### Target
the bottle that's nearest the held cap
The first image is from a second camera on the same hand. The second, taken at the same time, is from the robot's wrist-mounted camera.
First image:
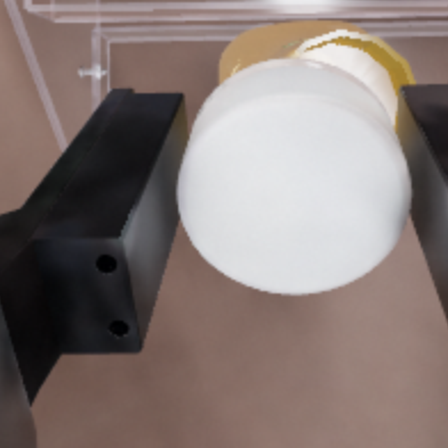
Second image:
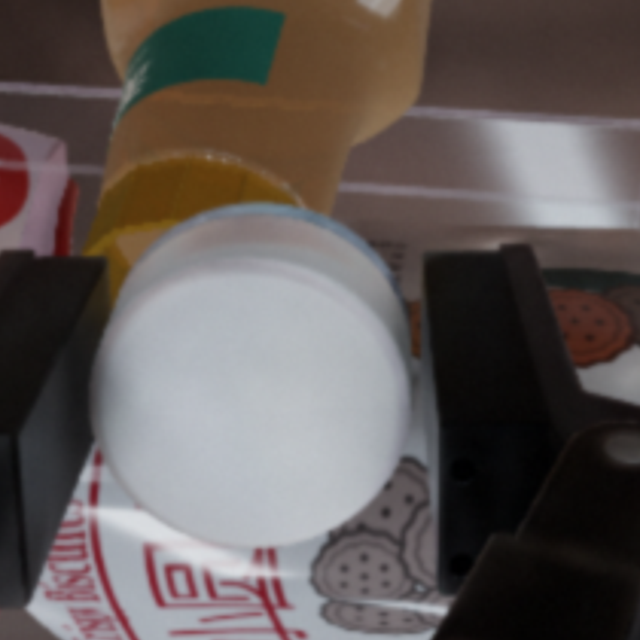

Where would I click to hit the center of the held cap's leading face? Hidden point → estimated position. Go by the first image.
(292, 154)

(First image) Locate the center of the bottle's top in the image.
(346, 104)

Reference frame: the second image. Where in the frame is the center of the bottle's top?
(188, 300)

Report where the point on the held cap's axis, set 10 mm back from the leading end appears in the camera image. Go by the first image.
(293, 181)

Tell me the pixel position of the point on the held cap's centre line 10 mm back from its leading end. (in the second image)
(255, 380)

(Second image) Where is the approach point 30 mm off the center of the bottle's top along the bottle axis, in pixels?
(136, 488)

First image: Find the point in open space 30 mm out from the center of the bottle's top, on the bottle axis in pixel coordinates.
(384, 102)

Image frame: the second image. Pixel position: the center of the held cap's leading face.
(262, 341)

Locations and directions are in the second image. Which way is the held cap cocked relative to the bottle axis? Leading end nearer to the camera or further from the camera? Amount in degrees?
24.8 degrees further

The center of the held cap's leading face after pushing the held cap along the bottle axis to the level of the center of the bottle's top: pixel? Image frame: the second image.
(278, 263)

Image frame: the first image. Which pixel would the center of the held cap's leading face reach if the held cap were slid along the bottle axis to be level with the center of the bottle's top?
(285, 149)

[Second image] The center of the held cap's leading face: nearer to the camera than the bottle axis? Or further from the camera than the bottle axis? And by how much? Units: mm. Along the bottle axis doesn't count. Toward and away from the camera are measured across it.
12.1 mm nearer

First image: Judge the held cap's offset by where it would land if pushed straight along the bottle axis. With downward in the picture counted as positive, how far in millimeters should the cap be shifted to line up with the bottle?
-9.6 mm

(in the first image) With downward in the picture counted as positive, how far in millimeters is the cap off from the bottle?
+9.6 mm
